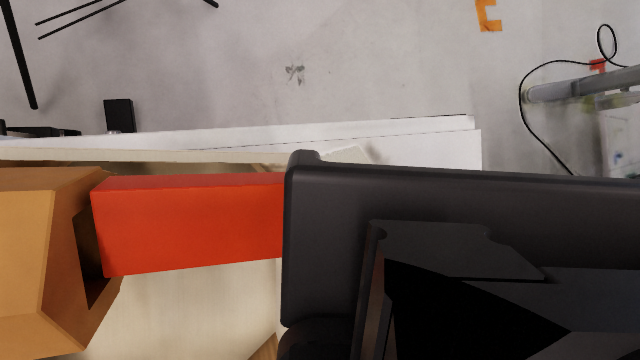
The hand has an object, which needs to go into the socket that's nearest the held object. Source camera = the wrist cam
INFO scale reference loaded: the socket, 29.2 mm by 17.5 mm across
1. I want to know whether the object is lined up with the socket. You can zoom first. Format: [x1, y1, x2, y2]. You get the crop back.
[10, 30, 340, 360]
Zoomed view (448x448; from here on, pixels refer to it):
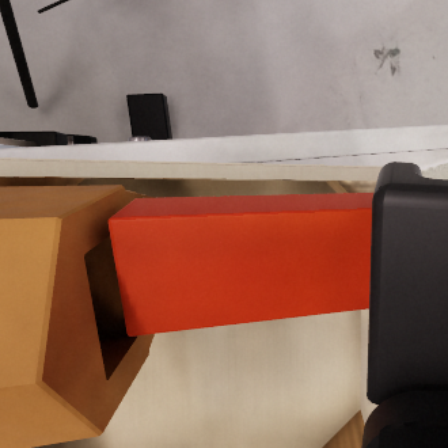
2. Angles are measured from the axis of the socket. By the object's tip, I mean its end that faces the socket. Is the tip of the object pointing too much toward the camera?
Yes
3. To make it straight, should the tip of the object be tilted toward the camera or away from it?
The tip should be tilted 2° away from the camera.
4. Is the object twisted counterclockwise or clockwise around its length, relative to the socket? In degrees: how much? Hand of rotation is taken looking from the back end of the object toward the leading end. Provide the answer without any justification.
Counterclockwise, 2°
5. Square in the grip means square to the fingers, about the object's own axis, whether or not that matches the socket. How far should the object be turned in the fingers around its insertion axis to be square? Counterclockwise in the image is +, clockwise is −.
3°
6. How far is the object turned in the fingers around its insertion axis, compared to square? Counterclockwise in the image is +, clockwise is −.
-3°
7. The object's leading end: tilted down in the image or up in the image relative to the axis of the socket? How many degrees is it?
0°
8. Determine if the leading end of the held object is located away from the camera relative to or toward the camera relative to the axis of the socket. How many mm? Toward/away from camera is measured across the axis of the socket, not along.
Toward, 1.9 mm
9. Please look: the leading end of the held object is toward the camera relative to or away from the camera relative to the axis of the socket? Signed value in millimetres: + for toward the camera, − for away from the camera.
1.9
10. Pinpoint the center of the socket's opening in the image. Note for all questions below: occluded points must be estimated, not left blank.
(114, 300)
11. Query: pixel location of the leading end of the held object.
(130, 265)
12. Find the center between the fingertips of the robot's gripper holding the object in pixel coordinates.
(413, 235)
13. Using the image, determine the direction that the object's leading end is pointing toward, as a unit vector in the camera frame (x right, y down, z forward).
[-0.95, 0.03, -0.31]
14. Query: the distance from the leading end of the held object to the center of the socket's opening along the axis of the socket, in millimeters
3.6 mm
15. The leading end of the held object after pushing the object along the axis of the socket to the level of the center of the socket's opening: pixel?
(111, 266)
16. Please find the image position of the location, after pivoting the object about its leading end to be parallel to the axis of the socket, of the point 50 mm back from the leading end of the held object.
(352, 251)
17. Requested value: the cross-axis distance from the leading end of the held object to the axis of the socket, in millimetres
7.9 mm
